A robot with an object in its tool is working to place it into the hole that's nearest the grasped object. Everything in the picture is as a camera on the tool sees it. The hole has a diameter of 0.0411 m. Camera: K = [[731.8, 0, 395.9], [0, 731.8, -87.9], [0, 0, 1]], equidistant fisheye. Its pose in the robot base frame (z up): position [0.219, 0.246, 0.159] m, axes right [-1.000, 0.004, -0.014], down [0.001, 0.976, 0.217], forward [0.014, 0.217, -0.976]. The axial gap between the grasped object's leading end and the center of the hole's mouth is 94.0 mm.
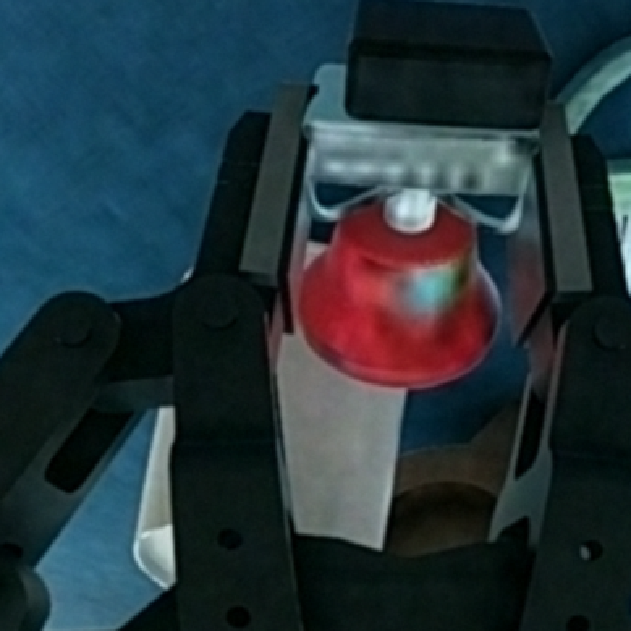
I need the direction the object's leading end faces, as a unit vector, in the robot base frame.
[0.09, 1.00, -0.02]
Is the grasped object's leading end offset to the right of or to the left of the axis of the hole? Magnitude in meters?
0.0079 m right
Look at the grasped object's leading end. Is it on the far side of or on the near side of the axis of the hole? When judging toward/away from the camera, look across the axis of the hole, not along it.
near side
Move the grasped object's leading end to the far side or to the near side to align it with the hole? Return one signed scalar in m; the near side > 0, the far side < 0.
-0.0024
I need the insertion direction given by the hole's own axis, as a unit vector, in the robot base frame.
[-0.21, 0.98, 0.00]
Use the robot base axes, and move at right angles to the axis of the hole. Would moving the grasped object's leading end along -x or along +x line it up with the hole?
+x
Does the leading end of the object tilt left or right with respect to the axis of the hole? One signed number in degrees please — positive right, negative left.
-16
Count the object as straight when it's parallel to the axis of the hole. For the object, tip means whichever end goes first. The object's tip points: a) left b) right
a
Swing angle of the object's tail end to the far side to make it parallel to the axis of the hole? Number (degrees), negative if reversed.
5
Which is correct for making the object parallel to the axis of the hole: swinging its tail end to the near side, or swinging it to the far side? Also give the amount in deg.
5° to the far side
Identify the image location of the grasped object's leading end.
(396, 319)
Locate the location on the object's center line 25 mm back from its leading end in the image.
(408, 223)
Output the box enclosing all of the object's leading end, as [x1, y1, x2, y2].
[296, 257, 494, 393]
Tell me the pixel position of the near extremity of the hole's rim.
(460, 594)
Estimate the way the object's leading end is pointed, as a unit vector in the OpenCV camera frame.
[-0.09, 0.97, 0.23]
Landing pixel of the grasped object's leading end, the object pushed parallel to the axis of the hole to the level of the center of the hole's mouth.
(468, 535)
